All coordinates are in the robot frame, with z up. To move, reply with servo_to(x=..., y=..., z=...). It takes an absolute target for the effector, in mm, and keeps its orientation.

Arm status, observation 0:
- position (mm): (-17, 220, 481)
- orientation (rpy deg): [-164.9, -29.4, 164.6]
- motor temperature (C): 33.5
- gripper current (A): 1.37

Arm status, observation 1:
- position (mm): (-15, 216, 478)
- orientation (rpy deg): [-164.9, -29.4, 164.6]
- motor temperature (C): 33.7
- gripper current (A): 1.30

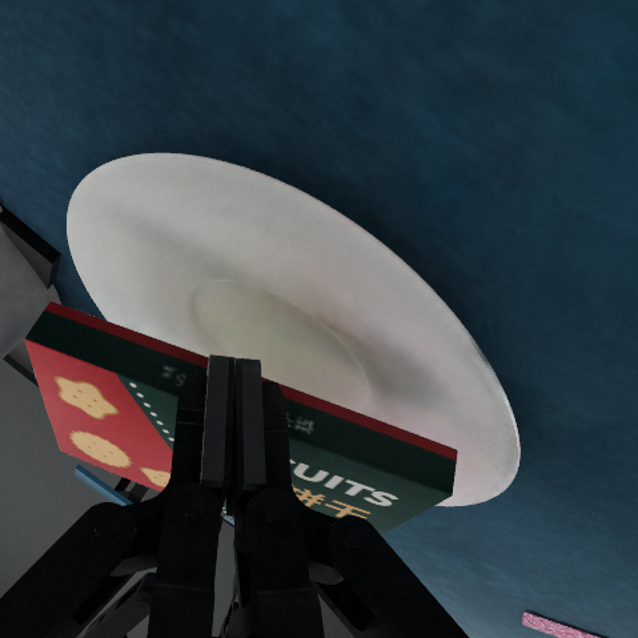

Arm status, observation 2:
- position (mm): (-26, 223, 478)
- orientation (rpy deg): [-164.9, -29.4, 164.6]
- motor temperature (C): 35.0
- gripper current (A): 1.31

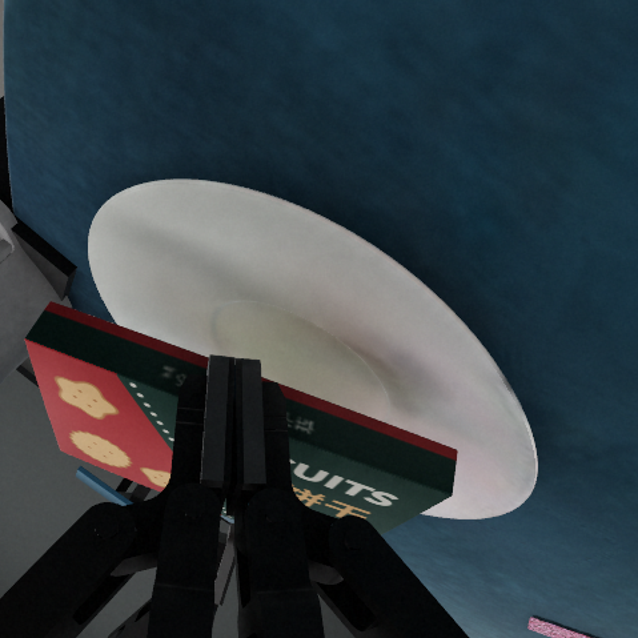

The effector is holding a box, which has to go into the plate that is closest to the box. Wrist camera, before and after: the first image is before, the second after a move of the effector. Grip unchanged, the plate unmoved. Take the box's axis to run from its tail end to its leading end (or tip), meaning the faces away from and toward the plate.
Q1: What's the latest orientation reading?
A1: [-164.9, -29.4, 164.6]

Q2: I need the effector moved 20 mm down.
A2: servo_to(x=-26, y=223, z=458)

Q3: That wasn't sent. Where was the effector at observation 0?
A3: (-17, 220, 481)
